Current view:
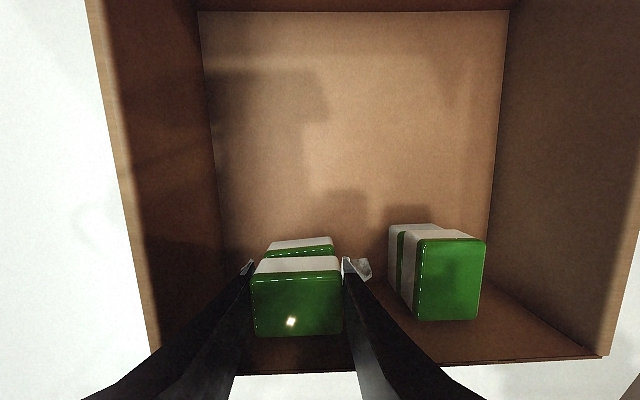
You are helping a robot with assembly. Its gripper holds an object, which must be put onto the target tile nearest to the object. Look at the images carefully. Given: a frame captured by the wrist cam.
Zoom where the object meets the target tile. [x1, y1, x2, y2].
[240, 180, 390, 330]
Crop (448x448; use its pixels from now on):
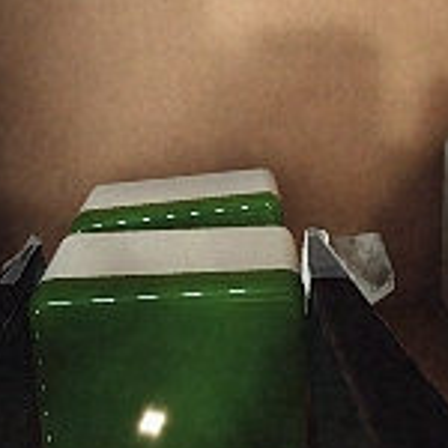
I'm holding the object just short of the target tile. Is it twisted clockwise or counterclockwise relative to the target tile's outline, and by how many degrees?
Clockwise, 3.5 degrees.
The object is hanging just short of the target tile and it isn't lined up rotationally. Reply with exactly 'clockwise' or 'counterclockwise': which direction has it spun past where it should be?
clockwise
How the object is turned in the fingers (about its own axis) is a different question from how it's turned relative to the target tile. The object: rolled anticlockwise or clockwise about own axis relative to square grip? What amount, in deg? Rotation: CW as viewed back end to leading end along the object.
0.0°
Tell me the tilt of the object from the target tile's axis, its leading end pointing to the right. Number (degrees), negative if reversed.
-0.4
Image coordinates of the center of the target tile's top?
(183, 286)
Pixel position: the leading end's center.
(181, 302)
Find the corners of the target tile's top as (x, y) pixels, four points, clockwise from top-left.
(66, 223), (281, 202), (294, 347), (88, 368)
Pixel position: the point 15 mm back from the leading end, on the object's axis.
(174, 355)
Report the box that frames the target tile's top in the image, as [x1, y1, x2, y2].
[66, 202, 294, 368]
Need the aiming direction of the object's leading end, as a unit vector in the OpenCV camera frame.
[-0.02, -0.20, 0.98]
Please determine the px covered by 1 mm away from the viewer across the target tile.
4.5
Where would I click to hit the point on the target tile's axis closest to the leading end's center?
(181, 302)
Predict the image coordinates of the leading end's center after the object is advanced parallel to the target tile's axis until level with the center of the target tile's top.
(183, 286)
